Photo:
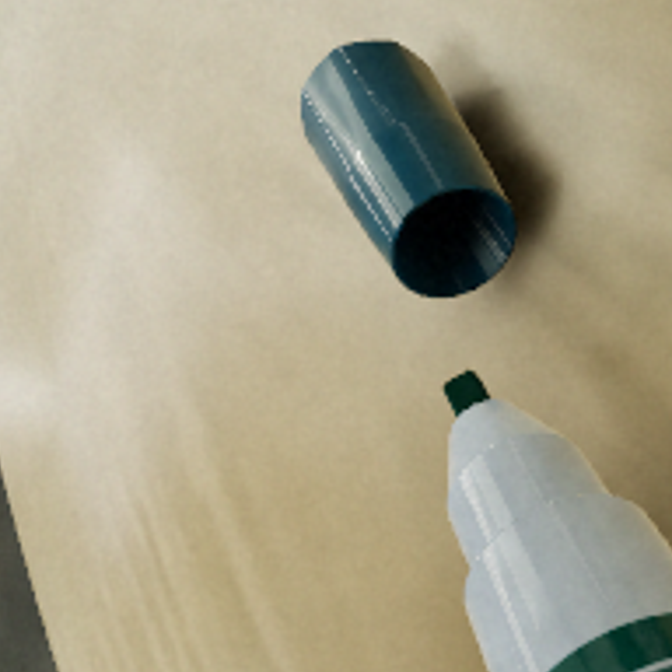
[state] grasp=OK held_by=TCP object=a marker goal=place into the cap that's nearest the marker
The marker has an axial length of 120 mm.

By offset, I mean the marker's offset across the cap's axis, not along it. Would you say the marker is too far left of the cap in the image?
Yes
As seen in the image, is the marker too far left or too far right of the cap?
Too far left
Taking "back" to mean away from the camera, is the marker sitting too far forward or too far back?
too far forward
